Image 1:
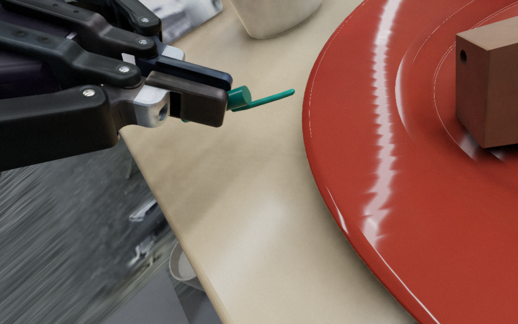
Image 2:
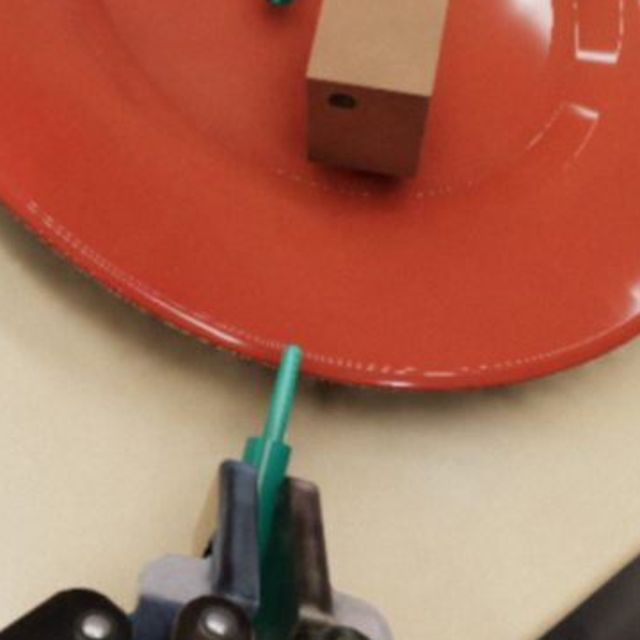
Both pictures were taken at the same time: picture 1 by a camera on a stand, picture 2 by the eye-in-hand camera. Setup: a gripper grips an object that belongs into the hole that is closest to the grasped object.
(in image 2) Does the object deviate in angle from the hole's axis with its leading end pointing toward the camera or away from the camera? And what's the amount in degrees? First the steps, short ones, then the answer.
If it were straight, the object would be seen about 69° from end-on
It's seen about 71° from end-on
Its rear end leans 71 - 69 = 2° away from the camera, so its leading end points toward the camera
=> 2° toward
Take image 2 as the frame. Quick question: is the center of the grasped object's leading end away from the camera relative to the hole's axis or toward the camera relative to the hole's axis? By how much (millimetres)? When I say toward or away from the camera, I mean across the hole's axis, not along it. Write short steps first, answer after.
Image 2: leading end at (293, 346), hole at (342, 101)
Image 1: leading end at (294, 91), hole at (463, 57)
Let g be the gap along the axis, d the offset away from image 2's camera, and s the offset to the right in image 2
s ≈ 0.5 mm
In image 2 it looks 50.0 mm out along the axis: 0.82 g + 0.57 d = 50.0
In image 1 it looks -4.2 mm across the axis (down is positive): 0.91 d + 0.41 s = -4.2
Solving: g = 64.3 mm, d = -4.8 mm
=> 4.8 mm toward
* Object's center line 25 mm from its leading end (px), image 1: (247, 105)
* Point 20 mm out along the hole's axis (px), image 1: (403, 72)
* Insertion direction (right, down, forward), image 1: [0.91, -0.16, -0.40]
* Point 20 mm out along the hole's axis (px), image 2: (327, 174)
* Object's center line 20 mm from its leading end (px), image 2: (273, 436)
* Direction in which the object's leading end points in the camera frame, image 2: [0.21, -0.94, 0.26]
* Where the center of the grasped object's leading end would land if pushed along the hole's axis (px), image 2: (347, 89)
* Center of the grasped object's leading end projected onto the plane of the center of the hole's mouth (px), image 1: (464, 44)
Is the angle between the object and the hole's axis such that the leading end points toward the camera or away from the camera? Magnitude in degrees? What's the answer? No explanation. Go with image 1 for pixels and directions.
2° toward
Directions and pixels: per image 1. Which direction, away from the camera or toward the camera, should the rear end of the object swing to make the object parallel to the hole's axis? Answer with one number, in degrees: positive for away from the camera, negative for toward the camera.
-2
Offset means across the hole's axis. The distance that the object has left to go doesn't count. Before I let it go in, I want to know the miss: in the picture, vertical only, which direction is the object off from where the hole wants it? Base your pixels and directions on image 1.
Up
